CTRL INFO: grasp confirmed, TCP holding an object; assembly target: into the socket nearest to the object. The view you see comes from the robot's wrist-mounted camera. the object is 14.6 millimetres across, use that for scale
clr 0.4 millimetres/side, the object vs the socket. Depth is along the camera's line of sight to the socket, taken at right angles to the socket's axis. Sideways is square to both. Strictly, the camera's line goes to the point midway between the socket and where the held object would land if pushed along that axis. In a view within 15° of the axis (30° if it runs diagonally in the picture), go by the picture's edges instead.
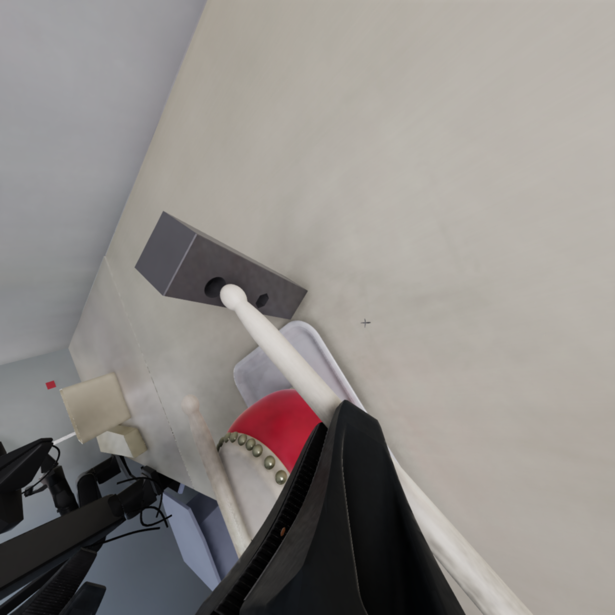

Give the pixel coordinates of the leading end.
[224, 287]

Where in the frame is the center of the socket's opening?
[215, 287]

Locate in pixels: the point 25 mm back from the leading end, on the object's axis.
[248, 314]

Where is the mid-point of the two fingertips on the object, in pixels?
[343, 427]

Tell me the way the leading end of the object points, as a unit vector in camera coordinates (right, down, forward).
[-0.67, -0.68, 0.29]

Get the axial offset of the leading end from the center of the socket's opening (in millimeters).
5.8

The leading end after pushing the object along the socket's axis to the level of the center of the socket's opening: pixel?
[219, 283]

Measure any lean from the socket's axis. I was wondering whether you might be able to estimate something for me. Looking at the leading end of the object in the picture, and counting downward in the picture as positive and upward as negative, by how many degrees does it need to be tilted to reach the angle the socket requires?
+9°

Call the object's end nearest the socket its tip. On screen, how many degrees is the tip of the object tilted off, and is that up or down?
9°, up

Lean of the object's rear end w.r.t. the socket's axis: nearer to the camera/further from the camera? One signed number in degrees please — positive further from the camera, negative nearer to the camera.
+9

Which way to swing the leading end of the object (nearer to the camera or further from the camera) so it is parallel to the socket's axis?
further
